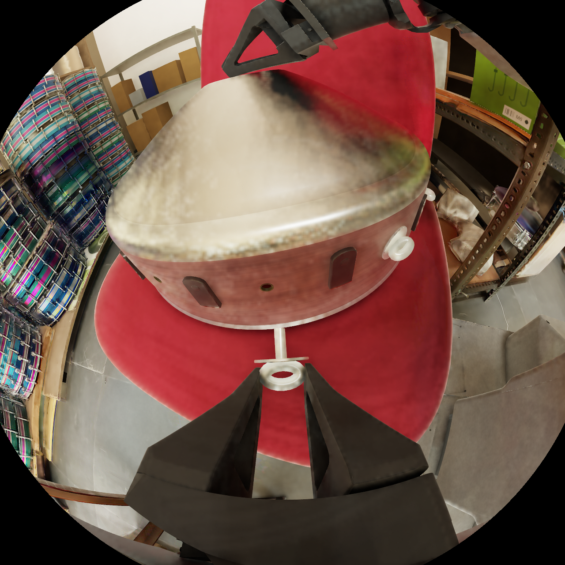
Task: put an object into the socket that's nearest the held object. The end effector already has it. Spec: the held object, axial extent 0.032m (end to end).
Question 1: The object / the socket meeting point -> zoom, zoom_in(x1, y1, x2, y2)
zoom_in(230, 240, 390, 400)
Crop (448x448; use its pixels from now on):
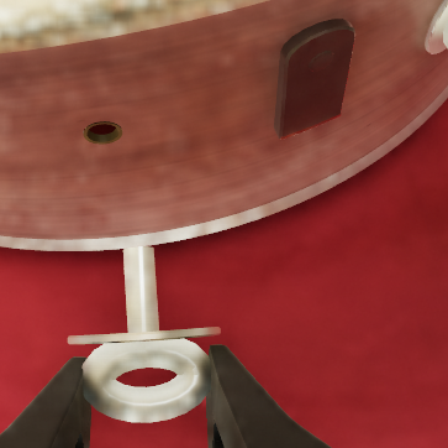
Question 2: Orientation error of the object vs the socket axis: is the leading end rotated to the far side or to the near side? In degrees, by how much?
Near side, 14.0 deg
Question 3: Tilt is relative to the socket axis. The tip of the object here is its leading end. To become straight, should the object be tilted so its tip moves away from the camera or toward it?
It should be tilted so its tip moves away from the camera.
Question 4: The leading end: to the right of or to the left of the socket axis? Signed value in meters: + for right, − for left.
+0.0051
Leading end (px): (138, 249)
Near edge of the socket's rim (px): (102, 125)
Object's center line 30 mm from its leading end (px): (149, 413)
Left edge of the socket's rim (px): (87, 135)
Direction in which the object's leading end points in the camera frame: [-0.06, -0.94, 0.34]
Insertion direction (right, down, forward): [-0.09, -0.82, 0.56]
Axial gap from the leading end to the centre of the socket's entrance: 0.0250 m
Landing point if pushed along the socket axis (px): (128, 133)
